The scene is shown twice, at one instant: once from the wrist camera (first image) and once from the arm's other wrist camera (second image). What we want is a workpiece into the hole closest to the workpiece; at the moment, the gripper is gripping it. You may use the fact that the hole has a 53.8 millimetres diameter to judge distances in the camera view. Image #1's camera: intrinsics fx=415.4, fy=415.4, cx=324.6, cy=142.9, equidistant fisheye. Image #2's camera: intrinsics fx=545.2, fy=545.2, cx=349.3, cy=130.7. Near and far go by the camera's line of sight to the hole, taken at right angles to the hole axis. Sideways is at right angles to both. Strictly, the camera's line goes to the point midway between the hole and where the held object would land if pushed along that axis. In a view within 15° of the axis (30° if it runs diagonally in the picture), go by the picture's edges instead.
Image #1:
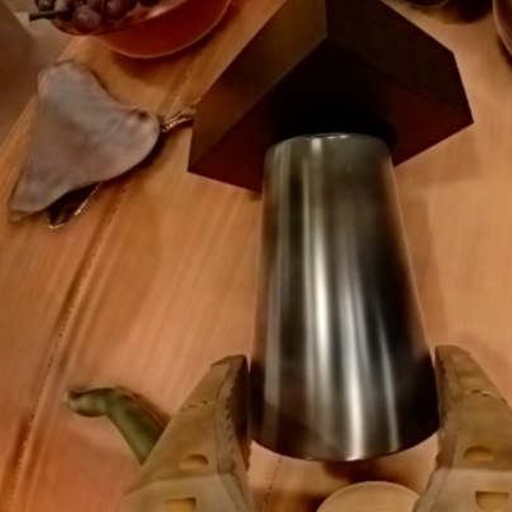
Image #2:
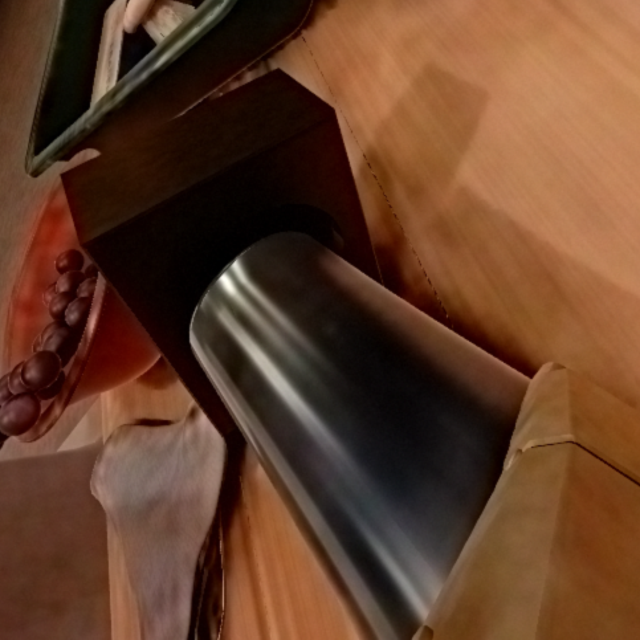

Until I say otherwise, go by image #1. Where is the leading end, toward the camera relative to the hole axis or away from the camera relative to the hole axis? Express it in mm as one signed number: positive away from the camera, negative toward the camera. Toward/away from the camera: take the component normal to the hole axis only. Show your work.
Image #1: leading end at [326, 148], hole at [333, 145]
Image #2: leading end at [254, 292], hole at [274, 274]
Let g be the gap along the axis, d the offset away from image #1's camera, and s the offset to the right in image #1
s ≈ -2.8 mm
In image #1 it looks 0.9 mm out along the axis: 0.86 g + 0.51 d = 0.9
In image #2 it looks -7.9 mm across the axis (right is positive): 0.56 d + 0.83 s = -7.9
Solving: g = 7.0 mm, d = -10.0 mm
=> -10.0

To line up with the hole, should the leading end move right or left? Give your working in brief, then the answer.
Leading end at [326, 148], hole at [333, 145]
Gap along the axis ≈ 7.1 mm
Pushed straight in, it lands at [326, 133]
Its miss has a component of 6.9 px left
Scale that way ≈ 2.44 px/mm
Offset = 6.9 / 2.44 = 2.8 mm
=> right

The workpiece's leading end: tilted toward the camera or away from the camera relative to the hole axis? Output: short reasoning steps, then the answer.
If it were straight, the workpiece would be seen about 60° from end-on
It's seen about 75° from end-on
Its back end leans 75 - 60 = 15° away from the camera, so its leading end points toward the camera
=> toward
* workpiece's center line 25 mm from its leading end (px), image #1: [330, 212]
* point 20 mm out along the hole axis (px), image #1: [336, 189]
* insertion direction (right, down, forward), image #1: [-0.04, -0.85, 0.52]
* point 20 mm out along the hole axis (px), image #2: [302, 314]
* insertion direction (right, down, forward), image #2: [-0.53, -0.40, 0.75]
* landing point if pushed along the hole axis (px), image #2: [246, 278]
